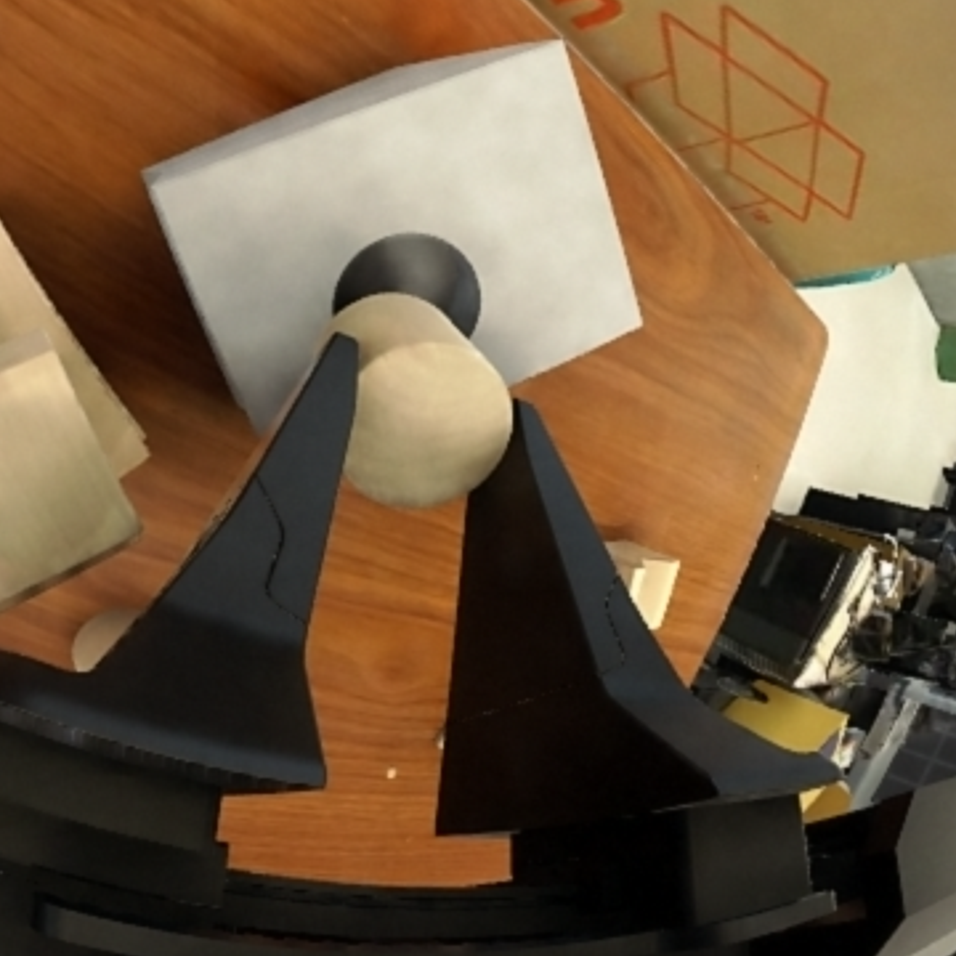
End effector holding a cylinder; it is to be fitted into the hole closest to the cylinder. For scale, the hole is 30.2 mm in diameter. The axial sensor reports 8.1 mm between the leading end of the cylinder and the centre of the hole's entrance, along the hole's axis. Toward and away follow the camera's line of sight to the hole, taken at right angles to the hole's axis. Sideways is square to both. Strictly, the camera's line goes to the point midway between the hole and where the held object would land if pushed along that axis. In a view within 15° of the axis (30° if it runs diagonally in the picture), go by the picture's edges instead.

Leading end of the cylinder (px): (387, 365)
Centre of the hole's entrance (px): (408, 306)
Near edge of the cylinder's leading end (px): (350, 303)
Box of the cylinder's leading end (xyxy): [312, 292, 460, 432]
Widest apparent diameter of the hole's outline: 151 px
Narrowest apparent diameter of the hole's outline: 140 px
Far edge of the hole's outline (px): (442, 365)
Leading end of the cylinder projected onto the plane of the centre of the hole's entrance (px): (380, 350)
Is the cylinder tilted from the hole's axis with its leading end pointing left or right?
Left
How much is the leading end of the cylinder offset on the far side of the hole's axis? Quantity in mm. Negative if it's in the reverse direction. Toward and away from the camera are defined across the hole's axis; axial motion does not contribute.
+5.3
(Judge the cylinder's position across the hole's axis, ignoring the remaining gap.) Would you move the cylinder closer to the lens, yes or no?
Yes
